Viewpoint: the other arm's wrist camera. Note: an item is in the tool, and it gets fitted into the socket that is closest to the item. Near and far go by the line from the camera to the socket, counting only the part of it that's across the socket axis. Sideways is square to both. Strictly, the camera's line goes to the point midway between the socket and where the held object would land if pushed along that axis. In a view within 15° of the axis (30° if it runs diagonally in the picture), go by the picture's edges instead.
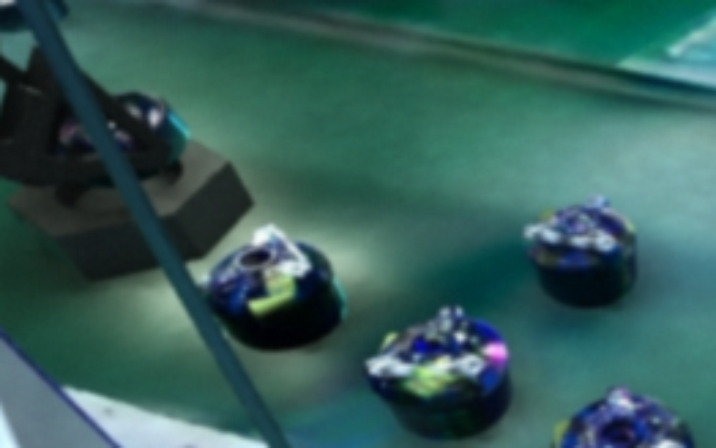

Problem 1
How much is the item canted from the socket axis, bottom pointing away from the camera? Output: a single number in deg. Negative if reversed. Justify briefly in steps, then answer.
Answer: If it were straight, the item would be seen about 66° from end-on
It's seen about 62° from end-on
Its tail end leans 66 - 62 = 4° nearer to the camera, so its bottom points further from the camera
Answer: 4
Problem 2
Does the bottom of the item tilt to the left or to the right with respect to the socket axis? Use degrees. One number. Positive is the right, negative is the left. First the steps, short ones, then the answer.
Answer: Bottom at [134, 152]
10 mm back along its center line: [121, 139]
If it were straight, that would be at [124, 137]
The difference has a component of 3.6 px to the left
At about 1.97 px/mm, that's 3.6 / 1.97 = 1.8 mm
Its tail end leans asin(1.8 / 10) = 10° that way, so its bottom points to the right
Answer: 10
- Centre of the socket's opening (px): [120, 180]
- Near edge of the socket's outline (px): [136, 204]
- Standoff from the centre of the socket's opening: 16.2 mm
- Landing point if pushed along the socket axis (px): [151, 176]
